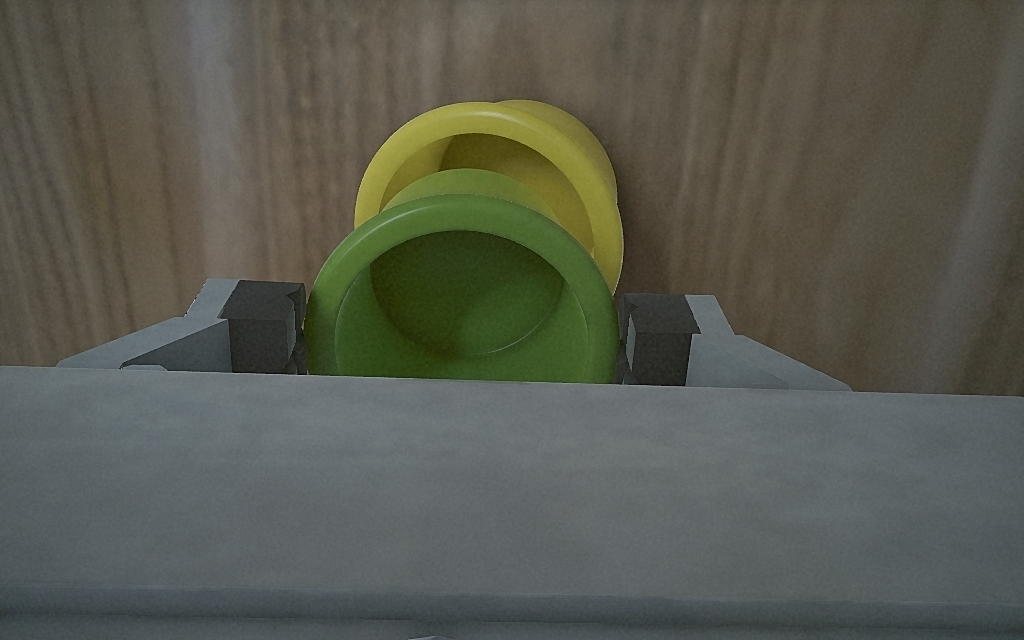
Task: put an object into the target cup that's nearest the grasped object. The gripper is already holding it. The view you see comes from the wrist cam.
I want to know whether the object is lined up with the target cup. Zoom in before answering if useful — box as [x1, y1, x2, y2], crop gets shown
[310, 30, 680, 400]
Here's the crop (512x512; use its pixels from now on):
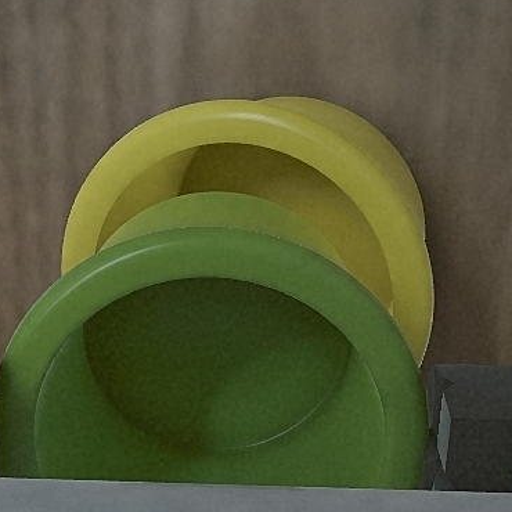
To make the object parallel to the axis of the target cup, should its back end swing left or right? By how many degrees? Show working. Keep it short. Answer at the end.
Leading end at x=218, y=327
30 mm back along its center line: x=211, y=421
If it were straight, that would be at x=148, y=414
The difference has a component of 60.9 px right
At about 7.99 px/mm, that's 60.9 / 7.99 = 7.6 mm
Its back end leans asin(7.6 / 30) = 15° that way, so its leading end points left
So: 15° left
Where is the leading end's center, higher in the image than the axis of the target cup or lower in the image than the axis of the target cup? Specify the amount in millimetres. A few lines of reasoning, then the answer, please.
Leading end at x=218, y=327, target cup at x=238, y=297
Gap along the axis ≈ 7.7 mm
Pushed straight in, it lands at x=233, y=308
Its miss has a component of 11.5 px toward the bottom of the picture
Scale that way ≈ 6.58 px/mm
Offset = 11.5 / 6.58 = 1.7 mm
So: 1.7 mm lower
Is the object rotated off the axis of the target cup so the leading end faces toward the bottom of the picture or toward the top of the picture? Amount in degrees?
1° up
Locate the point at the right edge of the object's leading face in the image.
x=360, y=325
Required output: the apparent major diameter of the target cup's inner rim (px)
312
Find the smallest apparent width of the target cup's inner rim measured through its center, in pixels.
281
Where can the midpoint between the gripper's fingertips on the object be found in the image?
x=211, y=408
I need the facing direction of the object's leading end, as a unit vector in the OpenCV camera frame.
[-0.01, -0.42, 0.91]
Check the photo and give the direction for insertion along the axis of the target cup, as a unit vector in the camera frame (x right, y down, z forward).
[0.25, -0.40, 0.89]
